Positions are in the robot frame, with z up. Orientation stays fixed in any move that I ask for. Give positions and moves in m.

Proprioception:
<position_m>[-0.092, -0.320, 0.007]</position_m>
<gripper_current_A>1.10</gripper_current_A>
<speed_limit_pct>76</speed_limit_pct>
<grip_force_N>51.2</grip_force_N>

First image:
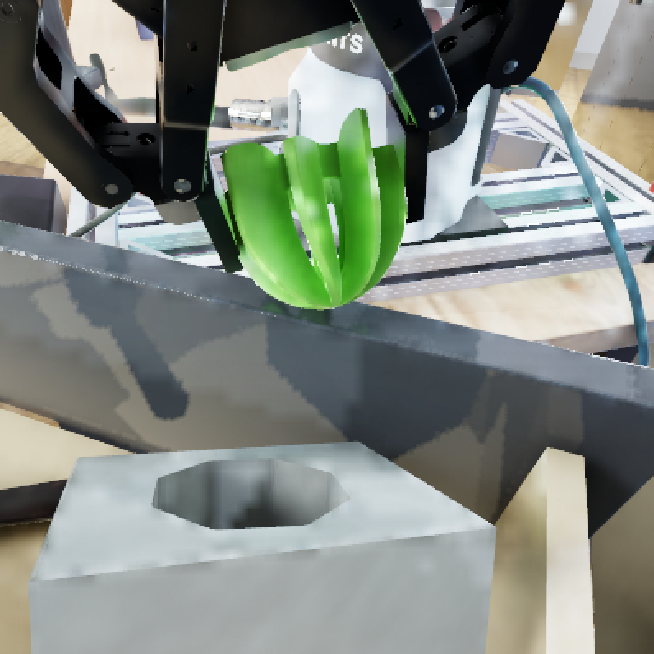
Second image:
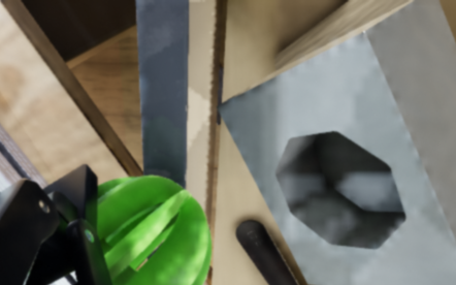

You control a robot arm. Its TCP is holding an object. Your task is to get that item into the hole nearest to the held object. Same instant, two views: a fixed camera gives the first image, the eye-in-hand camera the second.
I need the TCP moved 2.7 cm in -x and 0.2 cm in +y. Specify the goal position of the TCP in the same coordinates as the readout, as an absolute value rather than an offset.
[-0.119, -0.318, 0.007]
